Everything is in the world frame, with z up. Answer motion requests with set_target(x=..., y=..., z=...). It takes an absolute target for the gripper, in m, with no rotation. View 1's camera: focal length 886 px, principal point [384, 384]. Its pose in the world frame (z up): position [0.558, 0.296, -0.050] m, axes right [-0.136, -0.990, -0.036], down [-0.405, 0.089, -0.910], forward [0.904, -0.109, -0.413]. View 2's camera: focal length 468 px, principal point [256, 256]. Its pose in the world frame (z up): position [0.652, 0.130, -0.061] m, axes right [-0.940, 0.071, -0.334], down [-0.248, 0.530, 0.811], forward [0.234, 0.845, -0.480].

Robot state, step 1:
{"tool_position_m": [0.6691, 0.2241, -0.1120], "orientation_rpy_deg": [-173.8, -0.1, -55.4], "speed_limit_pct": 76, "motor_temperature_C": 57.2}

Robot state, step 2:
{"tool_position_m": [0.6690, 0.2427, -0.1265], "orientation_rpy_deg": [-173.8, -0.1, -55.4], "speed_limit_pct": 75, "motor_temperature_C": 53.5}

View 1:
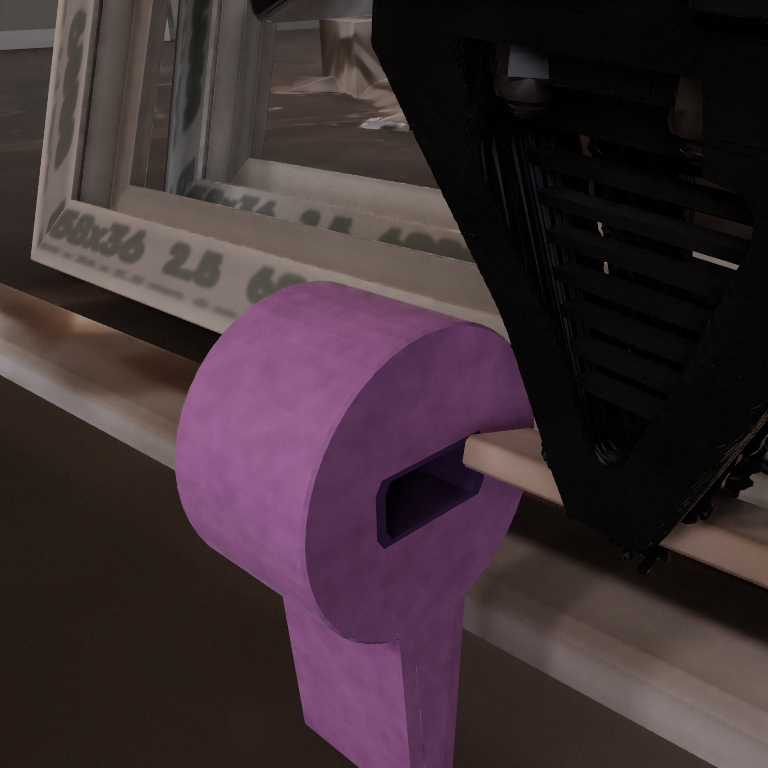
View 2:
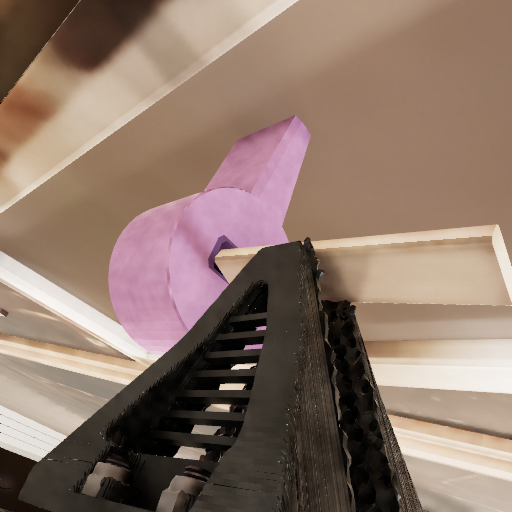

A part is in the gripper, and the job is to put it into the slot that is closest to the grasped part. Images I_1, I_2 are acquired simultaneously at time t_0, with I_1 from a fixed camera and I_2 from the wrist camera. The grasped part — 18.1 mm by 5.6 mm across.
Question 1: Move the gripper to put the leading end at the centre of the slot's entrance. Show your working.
Now at [0.6690, 0.2427, -0.1265]
Move by [0.0014, 0.0115, -0.0078]
x: 0.6690 + 0.0014 = 0.6704
y: 0.2427 + 0.0115 = 0.2542
z: -0.1265 - 0.0078 = -0.1343
So: set_target(x=0.6704, y=0.2542, z=-0.1343)
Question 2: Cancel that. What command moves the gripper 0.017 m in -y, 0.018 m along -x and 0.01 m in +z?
set_target(x=0.6510, y=0.2257, z=-0.1165)
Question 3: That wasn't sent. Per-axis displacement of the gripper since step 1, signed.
[-0.0001, 0.0186, -0.0145]
